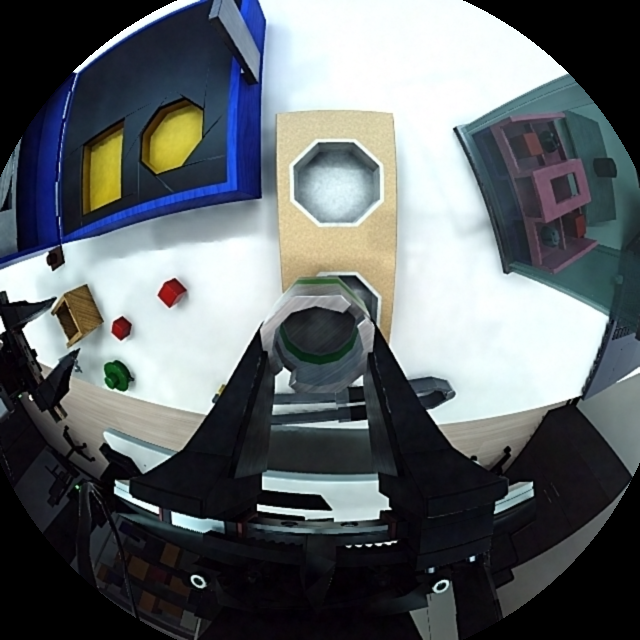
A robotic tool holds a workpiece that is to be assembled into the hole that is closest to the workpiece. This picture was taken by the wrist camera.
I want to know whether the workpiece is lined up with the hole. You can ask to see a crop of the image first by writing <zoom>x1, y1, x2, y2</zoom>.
<zoom>230, 190, 410, 370</zoom>
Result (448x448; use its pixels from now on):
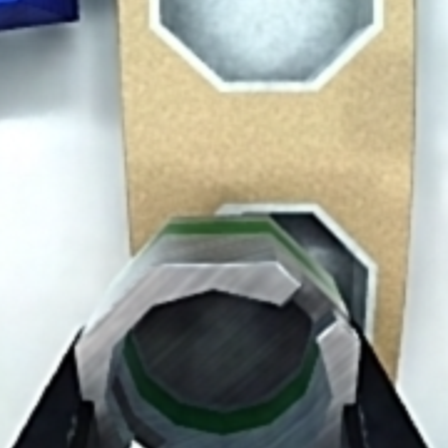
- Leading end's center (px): [222, 320]
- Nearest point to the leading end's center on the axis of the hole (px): [274, 341]

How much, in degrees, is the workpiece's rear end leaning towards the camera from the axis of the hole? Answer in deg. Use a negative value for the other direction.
0
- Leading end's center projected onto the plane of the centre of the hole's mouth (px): [225, 289]

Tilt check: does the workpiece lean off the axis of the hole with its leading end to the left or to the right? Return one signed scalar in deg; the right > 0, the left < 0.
0

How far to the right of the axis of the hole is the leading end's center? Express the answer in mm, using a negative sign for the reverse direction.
-10

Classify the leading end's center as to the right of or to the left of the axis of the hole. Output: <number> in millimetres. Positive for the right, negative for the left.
-10
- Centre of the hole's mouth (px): [270, 308]

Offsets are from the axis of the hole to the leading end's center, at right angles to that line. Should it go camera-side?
No.

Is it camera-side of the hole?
Yes.
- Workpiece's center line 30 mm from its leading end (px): [217, 398]
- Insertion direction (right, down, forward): [0.03, -0.39, 0.92]
